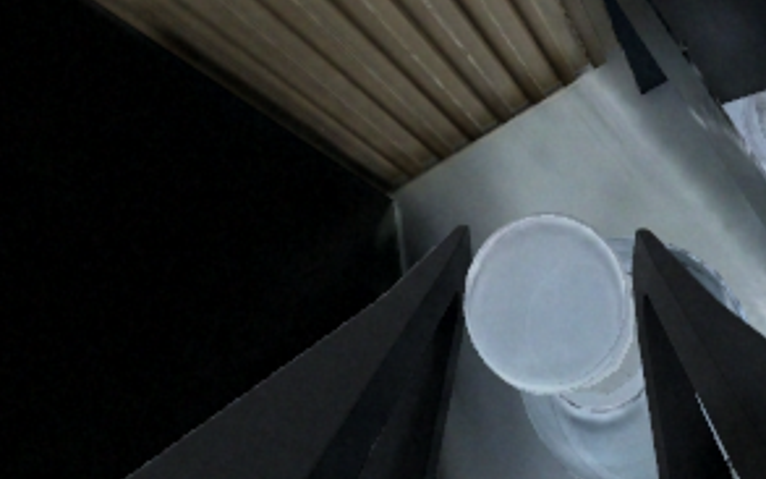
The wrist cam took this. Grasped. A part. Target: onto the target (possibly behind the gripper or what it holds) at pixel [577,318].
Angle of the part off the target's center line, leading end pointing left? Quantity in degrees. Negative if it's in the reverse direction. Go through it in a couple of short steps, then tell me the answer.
Leading end at (550, 302)
20 mm back along its center line: (551, 292)
If it were straight, that would be at (517, 280)
The difference has a component of 31.8 px right
At about 3.83 px/mm, that's 31.8 / 3.83 = 8.3 mm
Its tail end leans asin(8.3 / 20) = 25° that way, so its leading end points left
So: +25

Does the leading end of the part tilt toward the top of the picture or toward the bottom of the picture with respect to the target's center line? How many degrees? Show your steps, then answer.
Leading end at (550, 302)
20 mm back along its center line: (551, 292)
If it were straight, that would be at (517, 280)
The difference has a component of 13.6 px toward the bottom of the picture
At about 4.35 px/mm, that's 13.6 / 4.35 = 3.1 mm
Its tail end leans asin(3.1 / 20) = 9° that way, so its leading end points toward the top of the picture
So: 9° up
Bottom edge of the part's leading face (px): (548, 396)
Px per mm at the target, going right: 3.1
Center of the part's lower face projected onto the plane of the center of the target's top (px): (575, 319)
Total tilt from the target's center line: 26°
